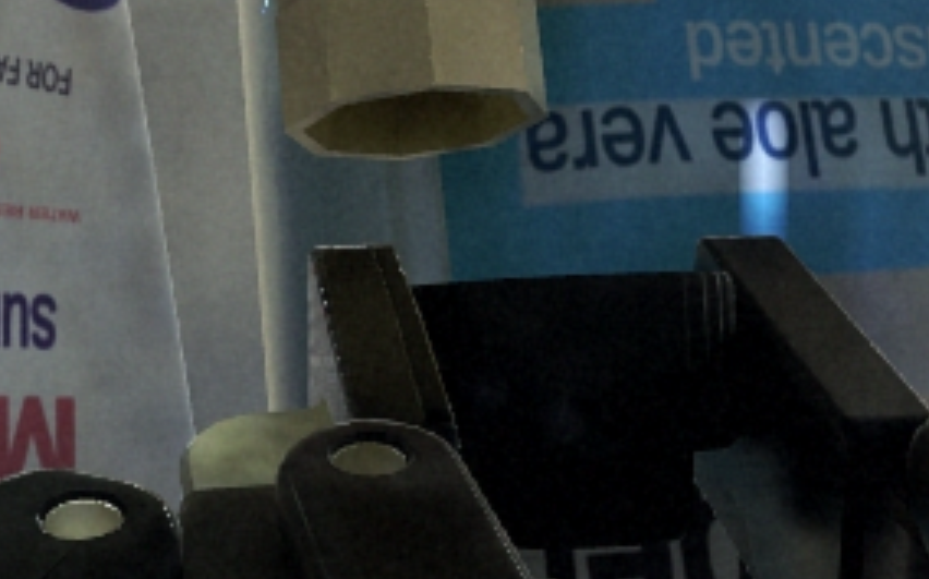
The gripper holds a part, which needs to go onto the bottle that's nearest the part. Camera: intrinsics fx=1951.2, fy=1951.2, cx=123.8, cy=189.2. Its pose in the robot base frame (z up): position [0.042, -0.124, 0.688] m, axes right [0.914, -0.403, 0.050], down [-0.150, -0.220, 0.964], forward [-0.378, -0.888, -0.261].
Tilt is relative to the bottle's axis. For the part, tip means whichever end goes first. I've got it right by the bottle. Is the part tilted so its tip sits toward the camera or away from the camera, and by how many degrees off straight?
Tip toward the camera, 9.4°
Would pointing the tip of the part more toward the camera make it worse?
Yes
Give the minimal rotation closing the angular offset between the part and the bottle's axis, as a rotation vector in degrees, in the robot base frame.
[-9, 4, 0]
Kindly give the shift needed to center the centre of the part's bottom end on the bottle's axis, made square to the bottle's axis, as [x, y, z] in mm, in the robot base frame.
[-9.9, 1.7, 0.0]
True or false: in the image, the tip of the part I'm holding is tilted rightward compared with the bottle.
True
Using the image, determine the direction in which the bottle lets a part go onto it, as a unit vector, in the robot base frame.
[0.00, 0.00, -1.00]
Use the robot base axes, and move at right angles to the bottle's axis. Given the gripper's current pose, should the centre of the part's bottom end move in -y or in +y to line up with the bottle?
+y
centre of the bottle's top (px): (416, 124)
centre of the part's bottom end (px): (556, 281)
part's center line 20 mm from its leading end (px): (572, 531)
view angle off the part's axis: 87.8°
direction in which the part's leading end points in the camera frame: [-0.04, -0.99, 0.10]
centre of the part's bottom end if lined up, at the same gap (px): (432, 294)
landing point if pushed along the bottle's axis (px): (537, 110)
